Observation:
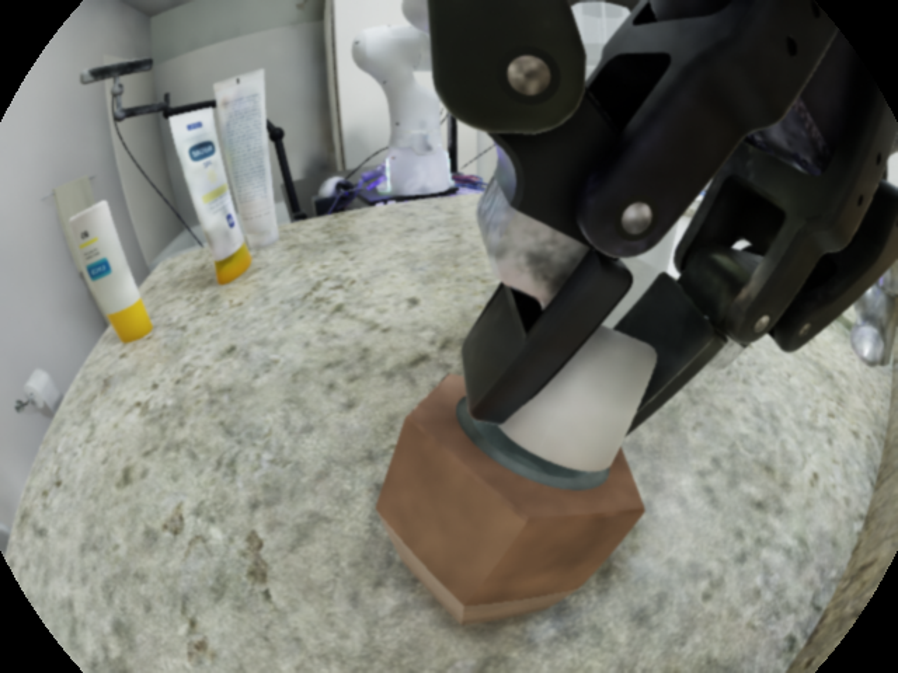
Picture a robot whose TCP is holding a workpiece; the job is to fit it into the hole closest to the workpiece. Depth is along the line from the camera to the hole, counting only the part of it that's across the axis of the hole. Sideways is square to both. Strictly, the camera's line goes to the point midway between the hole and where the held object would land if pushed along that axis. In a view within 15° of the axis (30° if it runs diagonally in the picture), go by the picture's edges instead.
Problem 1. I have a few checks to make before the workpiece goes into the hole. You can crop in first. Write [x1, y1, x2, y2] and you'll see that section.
[430, 300, 690, 560]
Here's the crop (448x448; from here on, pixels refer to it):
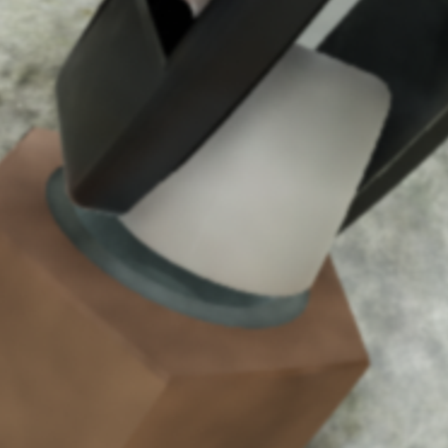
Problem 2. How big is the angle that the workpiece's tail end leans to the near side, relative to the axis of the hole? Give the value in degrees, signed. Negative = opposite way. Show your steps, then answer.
Leading end at (213, 236)
20 mm back along its center line: (280, 79)
If it were straight, that would be at (287, 83)
The difference has a component of 1.6 px to the far side
At about 1.1 px/mm, that's 1.6 / 1.1 = 1.5 mm
Its tail end leans asin(1.5 / 20) = 4° that way, so its leading end points to the near side
So: -4
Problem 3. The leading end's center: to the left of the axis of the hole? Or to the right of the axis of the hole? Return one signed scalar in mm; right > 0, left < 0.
3.7
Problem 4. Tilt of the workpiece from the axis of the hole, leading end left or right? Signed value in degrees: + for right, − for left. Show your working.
Leading end at (213, 236)
20 mm back along its center line: (280, 79)
If it were straight, that would be at (287, 83)
The difference has a component of 8.2 px left
At about 8.76 px/mm, that's 8.2 / 8.76 = 0.9 mm
Its tail end leans asin(0.9 / 20) = 3° that way, so its leading end points right
So: 3
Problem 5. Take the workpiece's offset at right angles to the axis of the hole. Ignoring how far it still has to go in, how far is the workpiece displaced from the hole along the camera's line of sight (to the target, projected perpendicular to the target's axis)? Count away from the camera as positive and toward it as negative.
-3.3 mm
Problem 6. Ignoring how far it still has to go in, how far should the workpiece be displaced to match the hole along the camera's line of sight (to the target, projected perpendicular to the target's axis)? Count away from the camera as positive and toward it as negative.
+3.3 mm
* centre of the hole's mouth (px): (182, 231)
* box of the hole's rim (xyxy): [73, 171, 285, 307]
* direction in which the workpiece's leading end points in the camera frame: [-0.32, 0.93, 0.17]
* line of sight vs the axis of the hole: 66 degrees
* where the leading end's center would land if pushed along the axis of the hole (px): (203, 254)
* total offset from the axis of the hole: 4.9 mm
